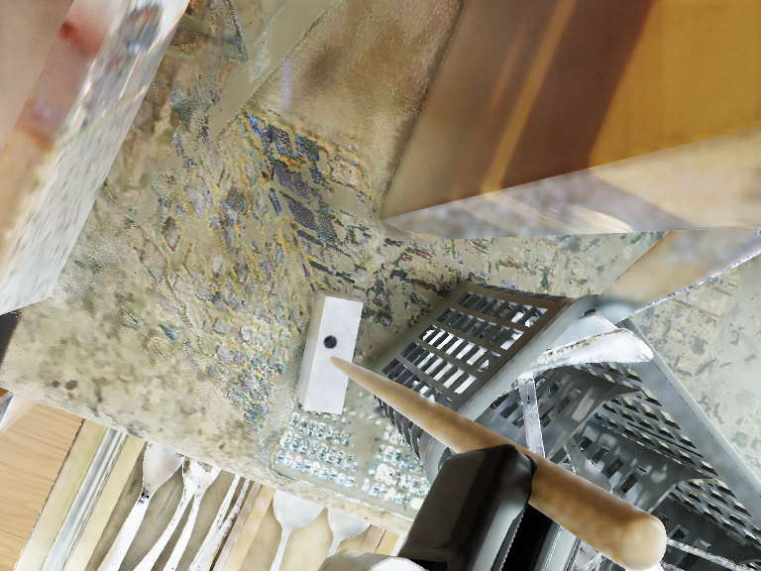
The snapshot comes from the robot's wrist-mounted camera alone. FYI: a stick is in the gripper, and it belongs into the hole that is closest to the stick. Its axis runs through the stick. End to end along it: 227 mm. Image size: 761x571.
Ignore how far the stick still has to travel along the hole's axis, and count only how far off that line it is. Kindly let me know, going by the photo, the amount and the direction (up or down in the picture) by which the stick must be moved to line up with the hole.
Up, 3 mm

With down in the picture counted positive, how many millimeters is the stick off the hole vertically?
3 mm

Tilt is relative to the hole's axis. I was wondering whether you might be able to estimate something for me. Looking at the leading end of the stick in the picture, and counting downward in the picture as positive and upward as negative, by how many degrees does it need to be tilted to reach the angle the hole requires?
-4°

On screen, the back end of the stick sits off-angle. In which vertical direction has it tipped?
Up

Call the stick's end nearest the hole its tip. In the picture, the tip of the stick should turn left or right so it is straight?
right

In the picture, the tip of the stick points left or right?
left

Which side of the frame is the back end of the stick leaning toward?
Right

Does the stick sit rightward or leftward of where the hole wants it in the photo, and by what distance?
Leftward, 3 mm

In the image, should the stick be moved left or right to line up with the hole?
Right
